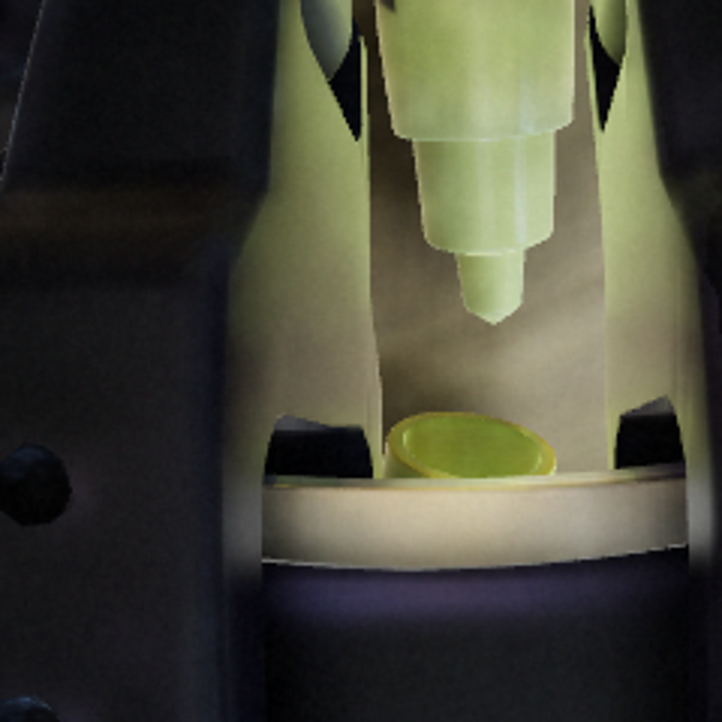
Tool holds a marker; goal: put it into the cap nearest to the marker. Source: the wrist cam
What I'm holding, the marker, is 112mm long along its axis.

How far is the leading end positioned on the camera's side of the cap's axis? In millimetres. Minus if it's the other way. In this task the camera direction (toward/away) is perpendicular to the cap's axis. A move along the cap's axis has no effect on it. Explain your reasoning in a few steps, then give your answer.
Leading end at x=493, y=324, cap at x=472, y=446
Gap along the axis ≈ 11.7 mm
Pushed straight in, it lands at x=473, y=432
Its miss has a component of 14.5 px further from the camera
Scale that way ≈ 4.52 px/mm
Offset = 14.5 / 4.52 = 3.2 mm
Final answer: -3.2
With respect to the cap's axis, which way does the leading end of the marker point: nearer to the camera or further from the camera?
further
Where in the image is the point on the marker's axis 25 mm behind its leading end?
x=478, y=61
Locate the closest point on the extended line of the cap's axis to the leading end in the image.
x=493, y=335
